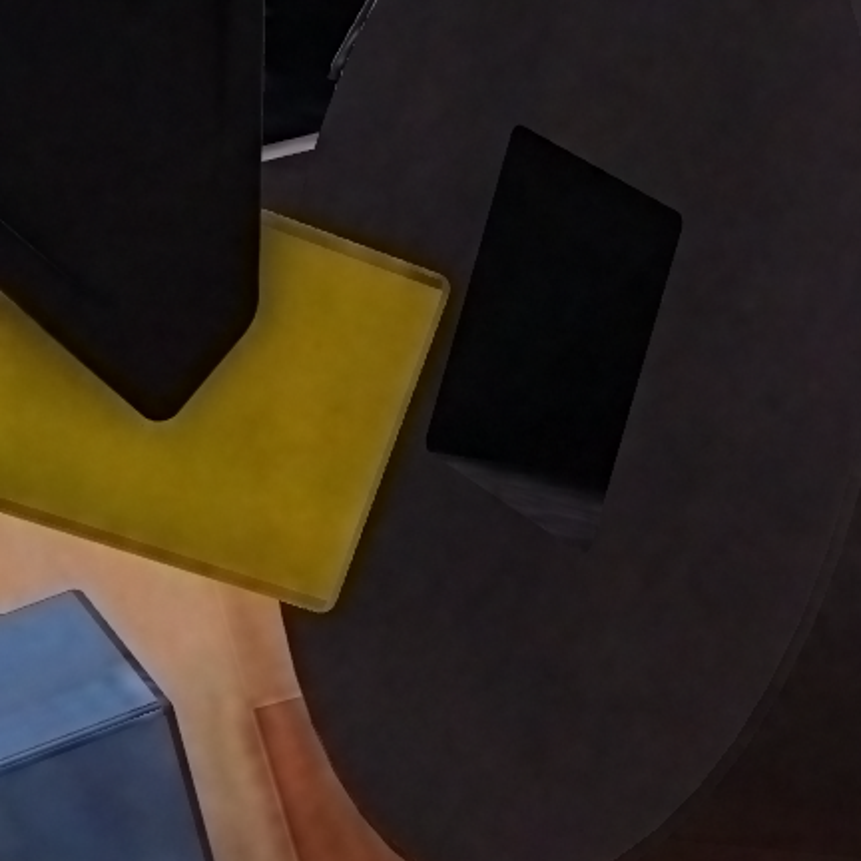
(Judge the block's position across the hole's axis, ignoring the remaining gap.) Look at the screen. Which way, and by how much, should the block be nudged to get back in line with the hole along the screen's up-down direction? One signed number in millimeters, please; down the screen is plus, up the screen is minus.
-10 mm

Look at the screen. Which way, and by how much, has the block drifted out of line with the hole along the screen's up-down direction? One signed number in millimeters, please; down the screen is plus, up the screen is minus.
+10 mm

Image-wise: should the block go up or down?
Up

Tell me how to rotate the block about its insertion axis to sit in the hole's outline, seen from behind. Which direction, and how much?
Clockwise, 6 degrees

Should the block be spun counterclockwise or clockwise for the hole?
Clockwise

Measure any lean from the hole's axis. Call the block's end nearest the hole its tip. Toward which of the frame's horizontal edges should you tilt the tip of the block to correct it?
Toward the top edge

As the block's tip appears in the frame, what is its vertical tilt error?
Tip tilted down

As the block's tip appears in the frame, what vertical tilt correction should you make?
Tip tilted up

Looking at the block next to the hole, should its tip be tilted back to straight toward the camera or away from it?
Its tip should be tilted back toward the camera.

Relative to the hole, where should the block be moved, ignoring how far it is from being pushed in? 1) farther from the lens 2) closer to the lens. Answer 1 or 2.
1

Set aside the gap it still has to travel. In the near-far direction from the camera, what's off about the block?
It's too near the camera.

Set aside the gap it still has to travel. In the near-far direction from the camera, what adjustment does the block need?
Move it farther from the camera.
